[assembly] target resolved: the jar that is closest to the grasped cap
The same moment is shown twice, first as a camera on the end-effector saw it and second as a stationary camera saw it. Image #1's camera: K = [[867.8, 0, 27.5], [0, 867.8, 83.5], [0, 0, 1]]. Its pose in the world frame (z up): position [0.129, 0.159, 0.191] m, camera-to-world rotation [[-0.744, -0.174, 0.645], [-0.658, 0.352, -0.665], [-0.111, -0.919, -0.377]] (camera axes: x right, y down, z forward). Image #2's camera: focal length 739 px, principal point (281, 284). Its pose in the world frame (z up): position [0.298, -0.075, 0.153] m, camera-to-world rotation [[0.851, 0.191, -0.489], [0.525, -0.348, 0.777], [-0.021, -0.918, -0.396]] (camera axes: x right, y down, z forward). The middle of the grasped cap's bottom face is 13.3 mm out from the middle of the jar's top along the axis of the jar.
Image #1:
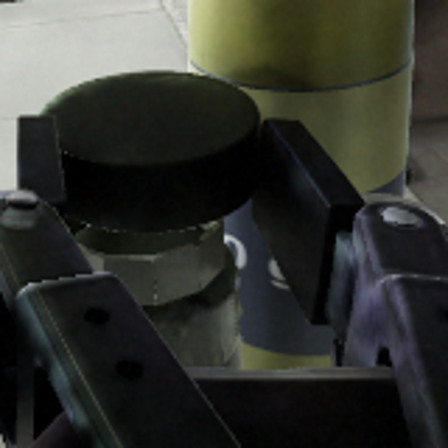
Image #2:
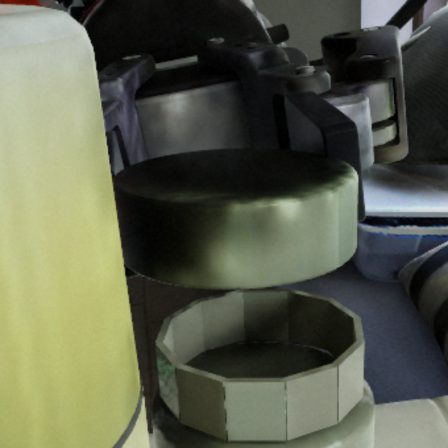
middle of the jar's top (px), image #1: (136, 210)
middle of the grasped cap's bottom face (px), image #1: (149, 175)
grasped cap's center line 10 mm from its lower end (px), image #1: (146, 132)
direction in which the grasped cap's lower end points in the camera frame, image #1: [0.12, 0.91, 0.40]
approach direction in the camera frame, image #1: [0.11, 0.92, 0.38]
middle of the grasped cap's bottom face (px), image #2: (238, 246)
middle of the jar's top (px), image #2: (259, 329)
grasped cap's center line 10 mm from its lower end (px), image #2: (236, 195)
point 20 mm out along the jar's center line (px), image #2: (255, 227)
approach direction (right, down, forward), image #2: [0.02, 0.92, 0.40]
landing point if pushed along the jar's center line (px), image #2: (241, 310)
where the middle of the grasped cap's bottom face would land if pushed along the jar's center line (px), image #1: (152, 230)
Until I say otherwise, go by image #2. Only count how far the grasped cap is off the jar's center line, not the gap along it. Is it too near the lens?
No
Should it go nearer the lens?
Yes
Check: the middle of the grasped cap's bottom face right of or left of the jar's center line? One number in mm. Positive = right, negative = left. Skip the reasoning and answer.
-3
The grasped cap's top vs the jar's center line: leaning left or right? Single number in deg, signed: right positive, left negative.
0
